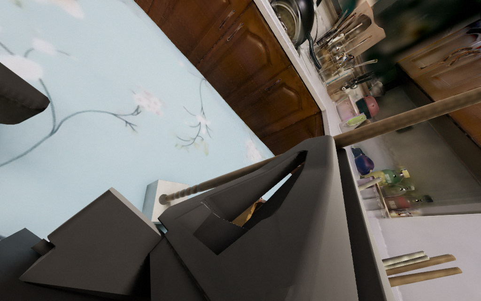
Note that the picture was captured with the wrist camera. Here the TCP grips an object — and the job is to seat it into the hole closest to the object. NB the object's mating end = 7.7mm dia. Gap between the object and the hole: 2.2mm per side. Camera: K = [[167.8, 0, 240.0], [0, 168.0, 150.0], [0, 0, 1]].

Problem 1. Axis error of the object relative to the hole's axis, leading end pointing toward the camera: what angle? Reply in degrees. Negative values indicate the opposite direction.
-1
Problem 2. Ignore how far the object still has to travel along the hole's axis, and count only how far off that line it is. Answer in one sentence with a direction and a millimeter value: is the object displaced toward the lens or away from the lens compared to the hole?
It is displaced 3.6 mm away from the lens.
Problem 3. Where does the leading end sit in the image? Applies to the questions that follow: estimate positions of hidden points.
(168, 198)
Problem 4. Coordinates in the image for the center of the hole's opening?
(164, 199)
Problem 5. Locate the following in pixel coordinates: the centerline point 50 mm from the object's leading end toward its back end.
(191, 190)
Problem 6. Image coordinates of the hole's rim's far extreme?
(169, 197)
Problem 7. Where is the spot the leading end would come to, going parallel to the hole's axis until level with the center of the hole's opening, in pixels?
(167, 198)
